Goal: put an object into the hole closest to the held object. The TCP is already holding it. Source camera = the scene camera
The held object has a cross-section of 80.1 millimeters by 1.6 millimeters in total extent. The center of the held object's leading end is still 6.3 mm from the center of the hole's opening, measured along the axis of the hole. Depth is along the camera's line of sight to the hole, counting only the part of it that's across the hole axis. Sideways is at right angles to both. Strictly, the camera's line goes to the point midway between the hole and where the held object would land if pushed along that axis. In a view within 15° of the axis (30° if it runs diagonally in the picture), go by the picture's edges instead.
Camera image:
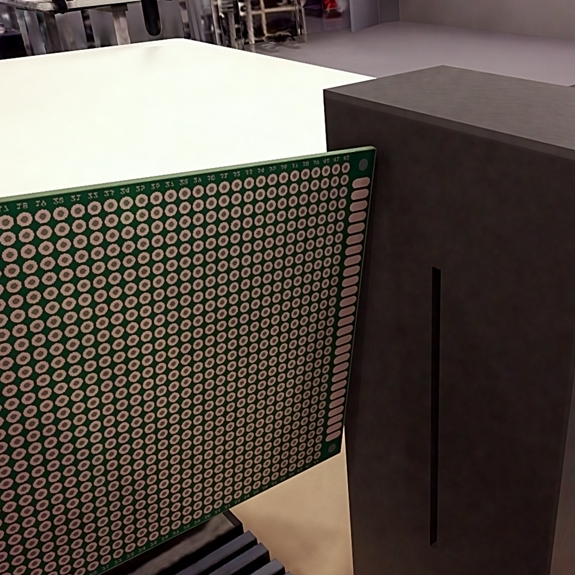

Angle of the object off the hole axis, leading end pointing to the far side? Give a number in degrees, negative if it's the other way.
6

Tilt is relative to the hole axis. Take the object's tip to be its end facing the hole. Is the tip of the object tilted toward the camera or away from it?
away

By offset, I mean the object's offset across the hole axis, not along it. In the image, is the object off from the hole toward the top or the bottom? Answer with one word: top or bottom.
top

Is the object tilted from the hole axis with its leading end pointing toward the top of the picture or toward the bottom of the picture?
down

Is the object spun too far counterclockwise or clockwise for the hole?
Clockwise

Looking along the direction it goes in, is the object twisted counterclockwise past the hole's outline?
No.

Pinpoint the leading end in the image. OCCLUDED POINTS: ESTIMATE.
[354, 315]

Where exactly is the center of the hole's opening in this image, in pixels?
[434, 424]

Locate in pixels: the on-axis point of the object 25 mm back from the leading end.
[264, 346]

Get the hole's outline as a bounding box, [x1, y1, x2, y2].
[429, 266, 440, 551]

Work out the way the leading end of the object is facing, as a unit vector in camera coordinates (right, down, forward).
[0.72, -0.23, 0.65]

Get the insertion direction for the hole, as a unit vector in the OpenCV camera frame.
[0.75, -0.32, 0.58]

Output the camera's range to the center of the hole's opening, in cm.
16.8 cm

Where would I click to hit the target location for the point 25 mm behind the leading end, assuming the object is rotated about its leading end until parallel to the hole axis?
[262, 356]

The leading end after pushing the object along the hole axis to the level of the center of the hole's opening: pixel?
[375, 306]
